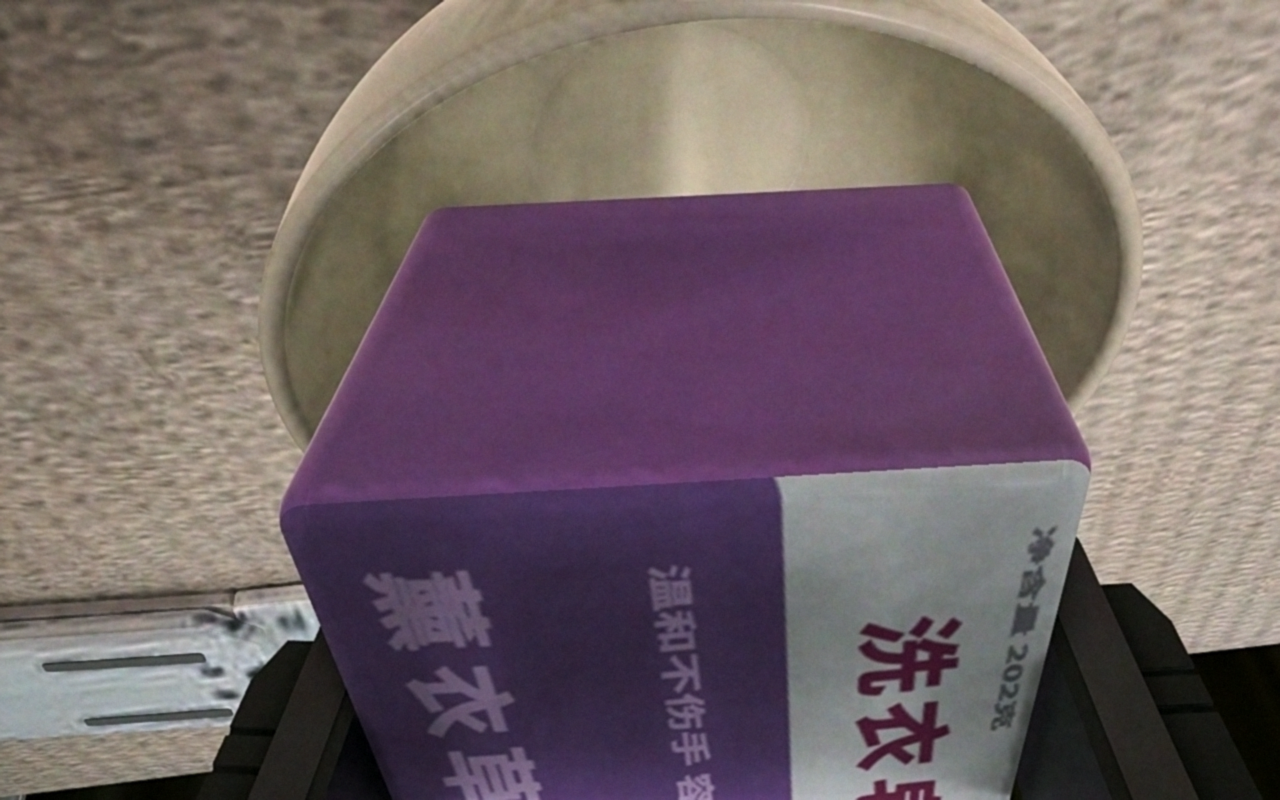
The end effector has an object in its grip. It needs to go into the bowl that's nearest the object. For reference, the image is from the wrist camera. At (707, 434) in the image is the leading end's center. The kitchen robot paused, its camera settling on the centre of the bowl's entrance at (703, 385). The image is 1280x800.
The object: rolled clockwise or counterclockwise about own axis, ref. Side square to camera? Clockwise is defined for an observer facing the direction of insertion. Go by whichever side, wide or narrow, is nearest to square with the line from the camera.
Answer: clockwise
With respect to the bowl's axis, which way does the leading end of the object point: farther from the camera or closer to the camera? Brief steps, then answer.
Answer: If it were straight, the object would be seen about 54° from end-on
It's seen about 40° from end-on
Its rear end leans 54 - 40 = 14° closer to the camera, so its leading end points farther from the camera
Answer: farther
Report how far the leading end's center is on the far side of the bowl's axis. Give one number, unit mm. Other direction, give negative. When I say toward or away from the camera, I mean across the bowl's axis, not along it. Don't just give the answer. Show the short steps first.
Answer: Leading end at (707, 434), bowl at (703, 385)
Gap along the axis ≈ 14.6 mm
Pushed straight in, it lands at (695, 348)
Its miss has a component of 37.6 px closer to the camera
Scale that way ≈ 4.57 px/mm
Offset = 37.6 / 4.57 = 8.2 mm
Answer: -8.2
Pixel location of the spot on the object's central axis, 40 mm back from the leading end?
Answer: (745, 692)
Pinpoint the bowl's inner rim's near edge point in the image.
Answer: (653, 28)
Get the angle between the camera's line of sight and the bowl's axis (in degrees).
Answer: 51°
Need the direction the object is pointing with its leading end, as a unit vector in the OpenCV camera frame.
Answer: [-0.04, -0.61, 0.79]
